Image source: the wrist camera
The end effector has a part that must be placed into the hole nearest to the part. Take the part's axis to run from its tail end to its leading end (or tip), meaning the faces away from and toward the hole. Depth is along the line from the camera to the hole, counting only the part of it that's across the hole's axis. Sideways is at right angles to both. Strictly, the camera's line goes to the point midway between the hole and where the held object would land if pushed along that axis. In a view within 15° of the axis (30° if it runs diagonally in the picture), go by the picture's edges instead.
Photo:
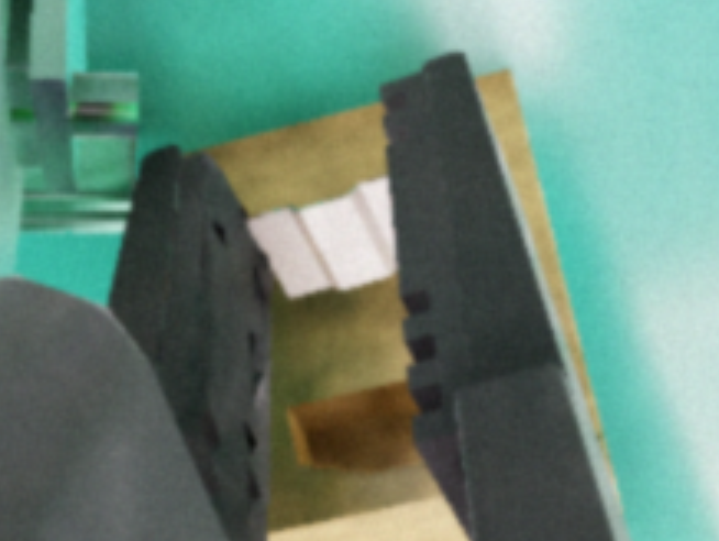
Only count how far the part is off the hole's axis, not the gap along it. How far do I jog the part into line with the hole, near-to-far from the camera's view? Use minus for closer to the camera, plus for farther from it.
-9 mm
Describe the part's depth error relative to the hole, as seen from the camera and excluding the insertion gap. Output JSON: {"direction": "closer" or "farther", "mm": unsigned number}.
{"direction": "farther", "mm": 9}
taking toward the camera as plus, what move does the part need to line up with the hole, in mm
+9 mm
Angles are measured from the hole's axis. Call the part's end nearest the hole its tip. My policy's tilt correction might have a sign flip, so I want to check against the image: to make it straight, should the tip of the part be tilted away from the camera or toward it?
The tip should be tilted away from the camera.
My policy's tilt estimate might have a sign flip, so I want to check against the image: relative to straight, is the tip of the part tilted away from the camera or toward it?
The tip is tilted toward the camera.
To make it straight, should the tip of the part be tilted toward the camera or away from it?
The tip should be tilted 14° away from the camera.
